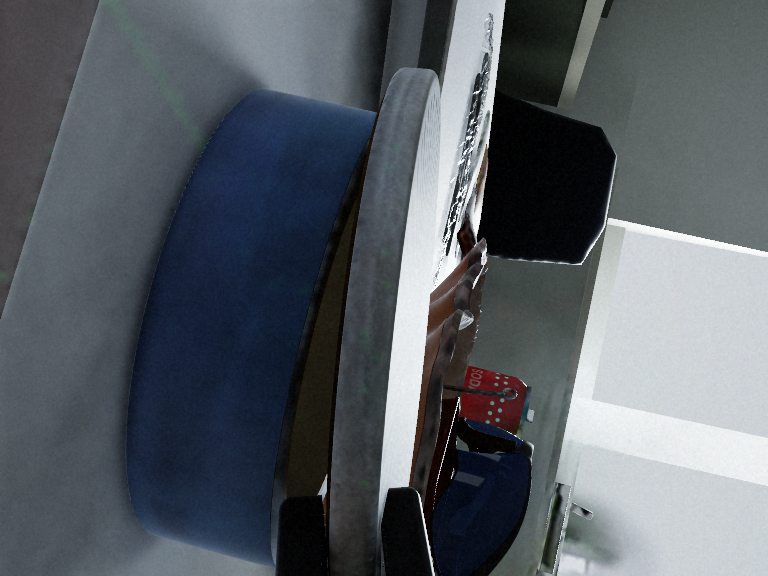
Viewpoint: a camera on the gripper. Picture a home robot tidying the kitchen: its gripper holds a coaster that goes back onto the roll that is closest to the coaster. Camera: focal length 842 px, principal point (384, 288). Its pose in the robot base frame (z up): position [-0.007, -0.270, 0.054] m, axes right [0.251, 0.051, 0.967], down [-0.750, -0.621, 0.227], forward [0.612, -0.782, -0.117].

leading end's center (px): (373, 341)
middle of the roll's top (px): (344, 341)
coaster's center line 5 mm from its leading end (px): (399, 344)
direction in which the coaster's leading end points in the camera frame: [-0.99, -0.10, 0.10]
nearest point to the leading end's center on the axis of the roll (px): (380, 350)
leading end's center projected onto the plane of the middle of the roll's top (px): (334, 331)
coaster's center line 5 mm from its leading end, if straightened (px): (399, 347)

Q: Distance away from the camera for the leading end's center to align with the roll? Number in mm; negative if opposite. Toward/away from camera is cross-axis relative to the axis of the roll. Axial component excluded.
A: +16.1

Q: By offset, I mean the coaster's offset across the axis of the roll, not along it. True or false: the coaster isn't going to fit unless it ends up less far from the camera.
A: False

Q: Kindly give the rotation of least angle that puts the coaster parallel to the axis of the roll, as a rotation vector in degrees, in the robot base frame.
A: [4, -7, 0]

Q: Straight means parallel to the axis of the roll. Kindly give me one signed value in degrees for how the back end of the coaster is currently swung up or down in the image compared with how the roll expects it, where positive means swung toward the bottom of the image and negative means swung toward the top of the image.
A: -8°

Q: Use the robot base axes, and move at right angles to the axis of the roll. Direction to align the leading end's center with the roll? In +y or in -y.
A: -y

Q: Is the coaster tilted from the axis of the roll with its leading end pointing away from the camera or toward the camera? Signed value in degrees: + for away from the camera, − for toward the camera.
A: 0
